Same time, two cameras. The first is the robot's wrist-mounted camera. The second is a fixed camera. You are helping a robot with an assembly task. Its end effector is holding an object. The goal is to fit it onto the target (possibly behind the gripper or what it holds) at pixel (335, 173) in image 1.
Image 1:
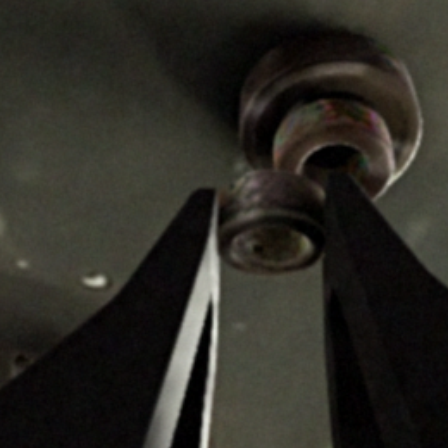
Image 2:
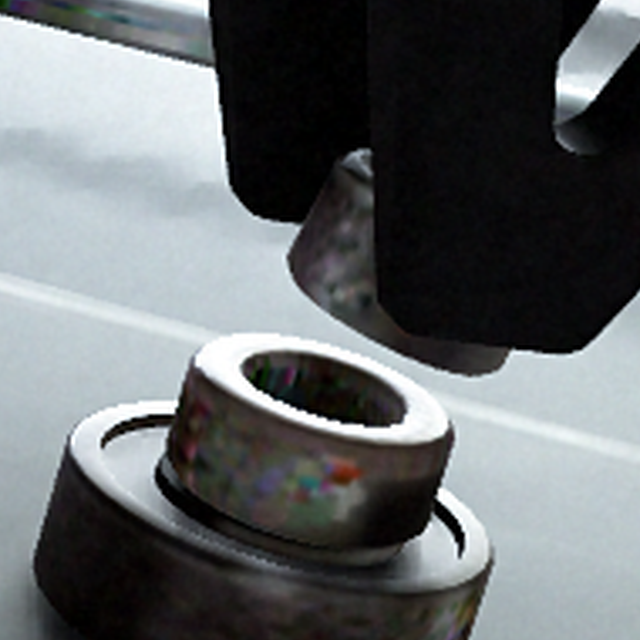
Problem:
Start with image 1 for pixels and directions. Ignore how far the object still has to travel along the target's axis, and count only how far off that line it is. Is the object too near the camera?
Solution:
Yes
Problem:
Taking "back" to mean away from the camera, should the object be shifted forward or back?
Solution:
back
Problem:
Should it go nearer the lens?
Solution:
No
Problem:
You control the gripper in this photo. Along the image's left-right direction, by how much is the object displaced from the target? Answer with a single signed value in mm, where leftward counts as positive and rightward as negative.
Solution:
+10.0 mm
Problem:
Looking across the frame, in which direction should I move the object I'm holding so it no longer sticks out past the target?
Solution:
To the right.
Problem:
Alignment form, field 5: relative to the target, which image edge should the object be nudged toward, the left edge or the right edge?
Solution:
Right edge
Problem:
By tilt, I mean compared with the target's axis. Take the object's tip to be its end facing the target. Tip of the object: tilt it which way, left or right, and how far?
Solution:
2° to the left
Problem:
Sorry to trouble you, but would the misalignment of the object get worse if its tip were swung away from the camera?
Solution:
No
